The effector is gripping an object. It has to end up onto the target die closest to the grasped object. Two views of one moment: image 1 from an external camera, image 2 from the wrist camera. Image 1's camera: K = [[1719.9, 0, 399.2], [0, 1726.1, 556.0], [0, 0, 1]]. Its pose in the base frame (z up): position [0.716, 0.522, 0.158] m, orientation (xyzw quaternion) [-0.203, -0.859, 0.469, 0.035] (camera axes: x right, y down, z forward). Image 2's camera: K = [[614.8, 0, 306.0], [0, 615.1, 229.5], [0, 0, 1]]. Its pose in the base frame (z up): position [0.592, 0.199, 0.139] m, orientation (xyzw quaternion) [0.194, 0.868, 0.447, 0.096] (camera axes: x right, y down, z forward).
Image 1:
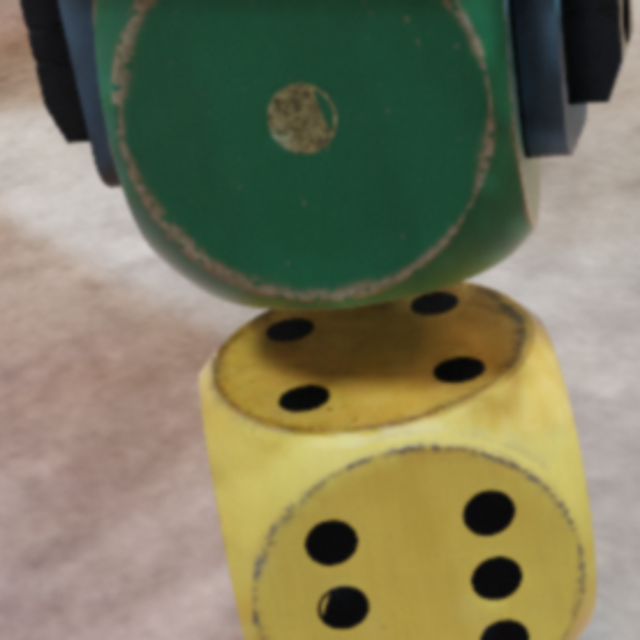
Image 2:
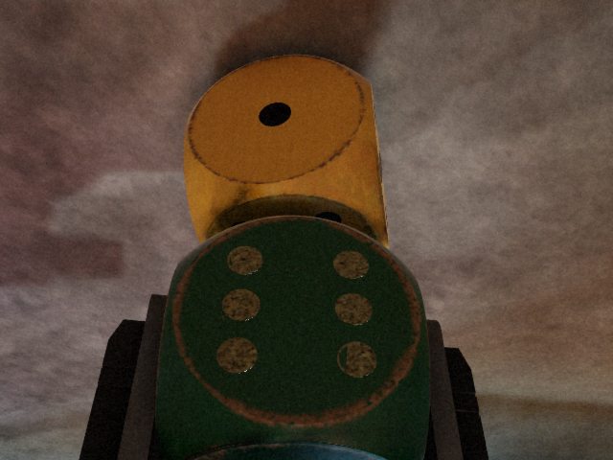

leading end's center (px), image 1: (361, 249)
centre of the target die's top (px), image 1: (371, 349)
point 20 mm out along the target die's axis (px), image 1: (350, 214)
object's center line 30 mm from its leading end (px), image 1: (327, 26)
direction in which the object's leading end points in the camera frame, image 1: [0.13, 0.87, 0.48]
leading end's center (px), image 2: (292, 278)
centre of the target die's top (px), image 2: (293, 248)
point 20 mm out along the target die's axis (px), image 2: (293, 317)
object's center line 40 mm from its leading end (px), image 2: (289, 440)
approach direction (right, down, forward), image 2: [-0.01, -0.81, 0.58]
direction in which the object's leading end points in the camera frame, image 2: [0.00, -0.75, 0.66]
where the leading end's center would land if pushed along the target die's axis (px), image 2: (293, 236)
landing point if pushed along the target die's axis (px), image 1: (373, 330)
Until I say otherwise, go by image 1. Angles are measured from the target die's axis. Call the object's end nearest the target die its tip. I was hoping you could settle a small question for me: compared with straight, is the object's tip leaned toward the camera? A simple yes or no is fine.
Yes
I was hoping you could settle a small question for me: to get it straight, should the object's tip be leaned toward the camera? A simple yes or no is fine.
No
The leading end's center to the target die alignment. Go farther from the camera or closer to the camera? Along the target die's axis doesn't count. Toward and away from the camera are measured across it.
closer
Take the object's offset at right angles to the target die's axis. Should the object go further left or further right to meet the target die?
left
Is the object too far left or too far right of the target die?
right
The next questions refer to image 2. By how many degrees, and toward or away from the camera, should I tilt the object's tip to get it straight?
5.4 degrees, toward the camera.
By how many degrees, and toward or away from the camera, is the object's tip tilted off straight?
5.4 degrees, away from the camera.
